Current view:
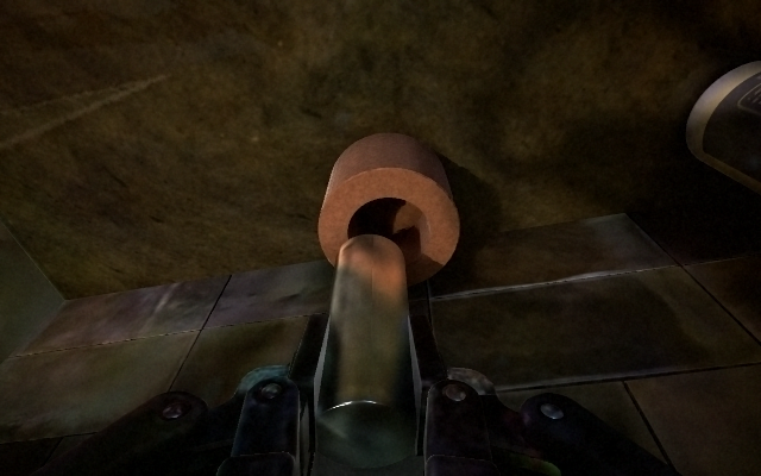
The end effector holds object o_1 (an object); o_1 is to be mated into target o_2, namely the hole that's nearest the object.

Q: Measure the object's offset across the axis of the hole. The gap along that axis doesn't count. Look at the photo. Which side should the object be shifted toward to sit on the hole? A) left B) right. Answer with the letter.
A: B
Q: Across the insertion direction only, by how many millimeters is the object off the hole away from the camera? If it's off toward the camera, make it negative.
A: +12.7 mm
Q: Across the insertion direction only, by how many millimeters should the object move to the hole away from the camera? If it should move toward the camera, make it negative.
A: -12.7 mm
